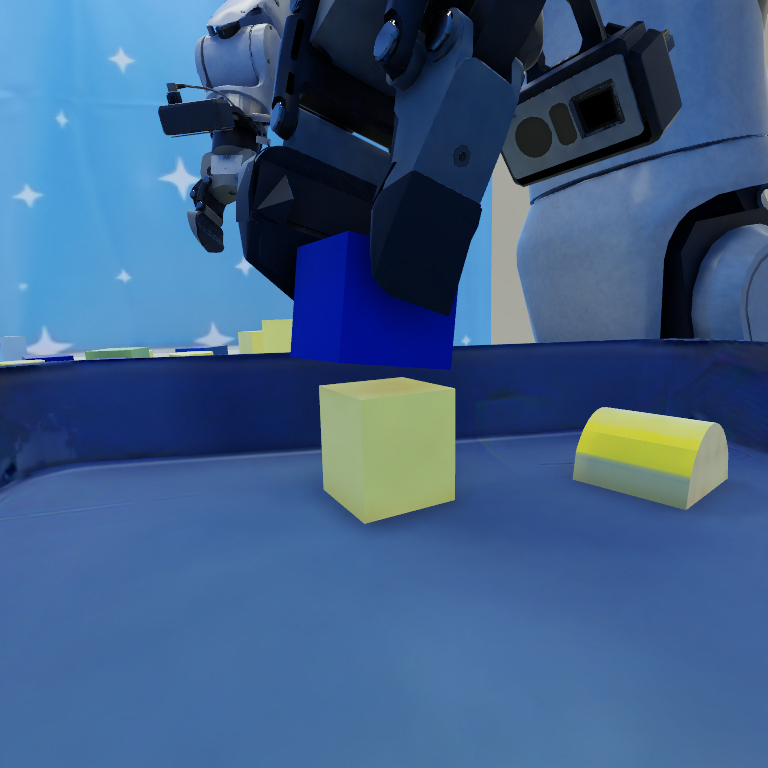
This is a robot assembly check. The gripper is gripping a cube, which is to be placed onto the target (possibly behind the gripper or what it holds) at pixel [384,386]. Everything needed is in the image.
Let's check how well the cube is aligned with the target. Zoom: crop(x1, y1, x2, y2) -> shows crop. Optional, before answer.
crop(290, 220, 560, 490)
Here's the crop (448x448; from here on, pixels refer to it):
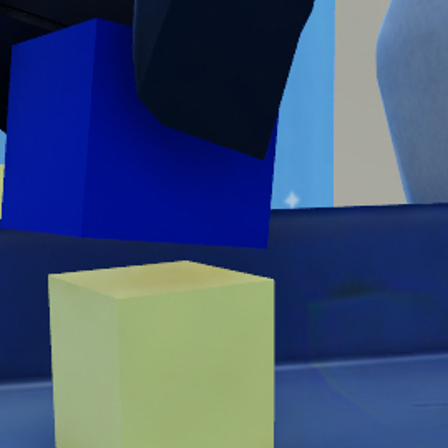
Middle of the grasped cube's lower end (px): (132, 238)
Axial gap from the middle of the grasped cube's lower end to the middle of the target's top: 6.6 mm
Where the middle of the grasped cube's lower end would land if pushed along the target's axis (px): (134, 277)

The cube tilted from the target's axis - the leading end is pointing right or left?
Left

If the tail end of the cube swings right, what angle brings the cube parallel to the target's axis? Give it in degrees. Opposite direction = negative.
-6.0

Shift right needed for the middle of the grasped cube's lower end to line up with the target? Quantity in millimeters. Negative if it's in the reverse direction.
3.7

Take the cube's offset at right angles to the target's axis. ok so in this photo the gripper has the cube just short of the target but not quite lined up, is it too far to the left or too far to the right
too far to the left

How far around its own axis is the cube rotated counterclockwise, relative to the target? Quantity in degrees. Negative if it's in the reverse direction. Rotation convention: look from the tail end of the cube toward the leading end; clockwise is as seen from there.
6.2

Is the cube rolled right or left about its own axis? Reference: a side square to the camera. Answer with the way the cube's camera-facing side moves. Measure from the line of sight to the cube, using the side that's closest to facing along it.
Right
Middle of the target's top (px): (156, 276)

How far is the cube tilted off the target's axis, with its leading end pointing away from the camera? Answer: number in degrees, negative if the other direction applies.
-4.6
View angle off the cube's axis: 88.7°
